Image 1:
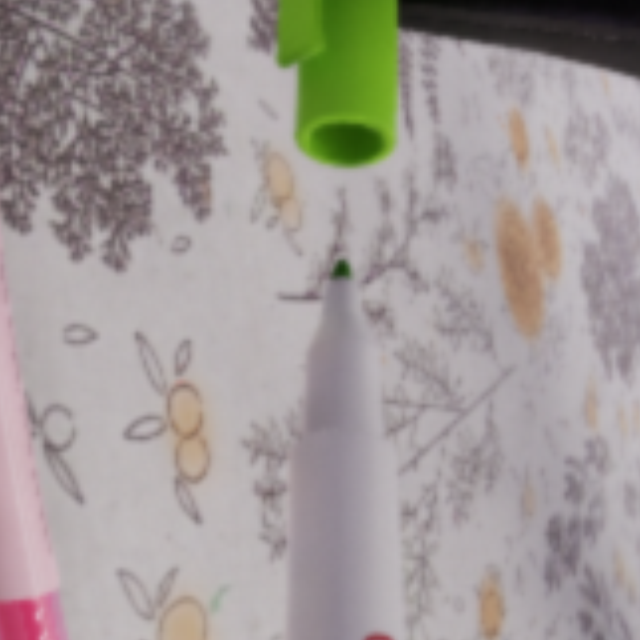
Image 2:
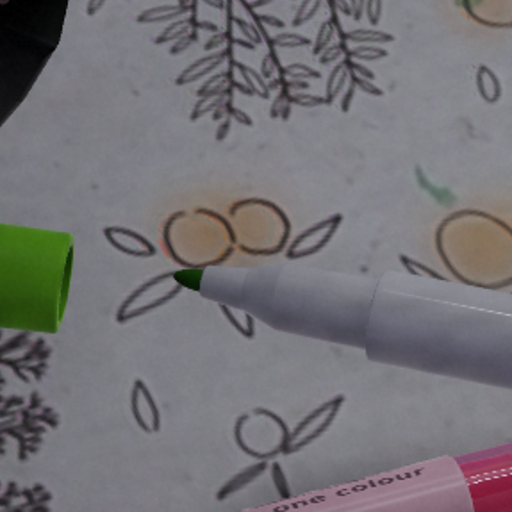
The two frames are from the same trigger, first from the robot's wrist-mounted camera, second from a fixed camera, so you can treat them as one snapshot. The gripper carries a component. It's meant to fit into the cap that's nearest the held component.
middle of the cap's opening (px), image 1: (345, 142)
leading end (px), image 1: (341, 259)
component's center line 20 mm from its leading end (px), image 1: (342, 421)
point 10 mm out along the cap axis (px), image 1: (342, 224)
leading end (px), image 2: (173, 275)
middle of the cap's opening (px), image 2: (64, 283)
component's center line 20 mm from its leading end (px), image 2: (346, 309)
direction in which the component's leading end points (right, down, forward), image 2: [-0.96, -0.18, 0.22]
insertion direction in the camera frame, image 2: [-0.99, -0.13, 0.01]
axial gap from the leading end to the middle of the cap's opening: 0.011 m
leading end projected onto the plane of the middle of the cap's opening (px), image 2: (71, 261)
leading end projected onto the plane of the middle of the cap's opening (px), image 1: (344, 168)

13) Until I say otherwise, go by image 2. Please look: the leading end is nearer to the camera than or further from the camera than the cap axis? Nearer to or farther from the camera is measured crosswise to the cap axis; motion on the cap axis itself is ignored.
further

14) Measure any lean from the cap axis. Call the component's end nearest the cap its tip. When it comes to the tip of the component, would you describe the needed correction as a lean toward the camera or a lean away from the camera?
Toward

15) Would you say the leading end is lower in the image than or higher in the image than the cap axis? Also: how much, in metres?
0.002 m higher
